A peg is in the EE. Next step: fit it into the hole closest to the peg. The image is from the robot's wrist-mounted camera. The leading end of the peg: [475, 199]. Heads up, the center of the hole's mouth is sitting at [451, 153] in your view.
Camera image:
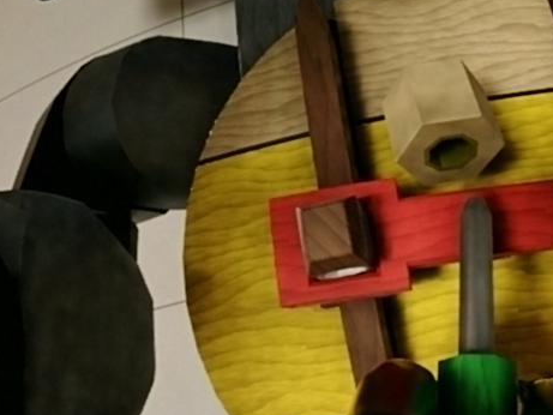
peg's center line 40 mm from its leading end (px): [476, 373]
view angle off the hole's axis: 51°
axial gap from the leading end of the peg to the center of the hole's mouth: 17 mm
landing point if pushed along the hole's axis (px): [458, 145]
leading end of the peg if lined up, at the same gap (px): [467, 207]
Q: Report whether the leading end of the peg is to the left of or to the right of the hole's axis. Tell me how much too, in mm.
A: right, 2 mm
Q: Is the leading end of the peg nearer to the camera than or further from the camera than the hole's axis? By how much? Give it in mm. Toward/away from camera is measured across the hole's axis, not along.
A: nearer, 2 mm
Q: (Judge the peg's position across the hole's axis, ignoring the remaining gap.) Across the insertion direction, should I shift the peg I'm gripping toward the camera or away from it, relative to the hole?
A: I should shift it away from the camera.
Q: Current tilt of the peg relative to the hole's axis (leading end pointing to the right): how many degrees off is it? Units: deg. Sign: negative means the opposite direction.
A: +13
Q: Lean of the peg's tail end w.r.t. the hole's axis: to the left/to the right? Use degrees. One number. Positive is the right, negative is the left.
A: -13
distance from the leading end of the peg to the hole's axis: 3 mm
